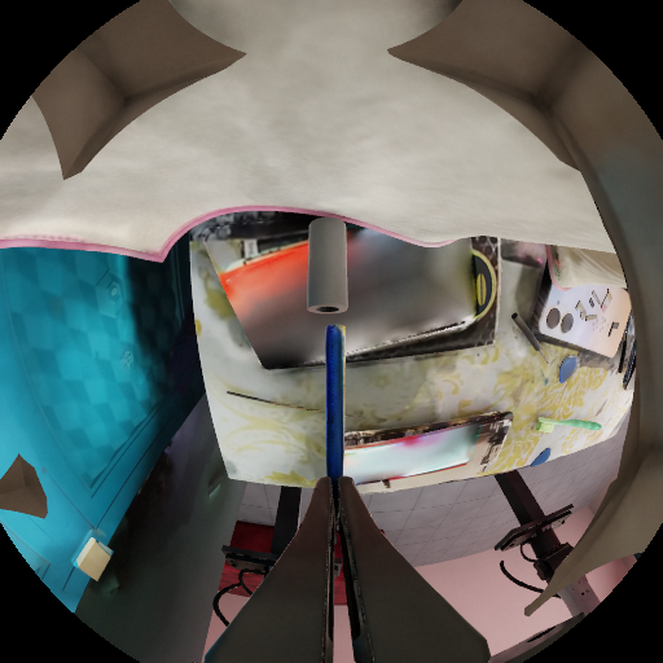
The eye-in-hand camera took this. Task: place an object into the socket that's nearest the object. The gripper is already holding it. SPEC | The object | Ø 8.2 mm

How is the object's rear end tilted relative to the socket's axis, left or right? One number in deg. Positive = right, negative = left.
-1
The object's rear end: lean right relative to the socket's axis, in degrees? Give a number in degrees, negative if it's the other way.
-1
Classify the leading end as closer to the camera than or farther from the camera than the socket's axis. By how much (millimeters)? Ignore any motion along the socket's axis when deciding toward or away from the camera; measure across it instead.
Can't tell exactly from this view: somewhere between 9 mm closer and 2 mm farther. A closer look or another angle would help.
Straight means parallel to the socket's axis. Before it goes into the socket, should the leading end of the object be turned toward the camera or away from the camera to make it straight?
toward
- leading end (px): (335, 327)
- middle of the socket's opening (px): (327, 309)
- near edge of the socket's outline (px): (327, 306)
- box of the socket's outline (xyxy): [315, 306, 339, 312]
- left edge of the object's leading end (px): (325, 327)
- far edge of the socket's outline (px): (327, 312)
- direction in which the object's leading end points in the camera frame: [0.01, -0.94, 0.33]
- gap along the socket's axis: 8 mm
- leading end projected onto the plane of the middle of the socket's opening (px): (335, 309)
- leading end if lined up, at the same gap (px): (327, 327)
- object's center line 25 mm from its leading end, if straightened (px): (335, 388)
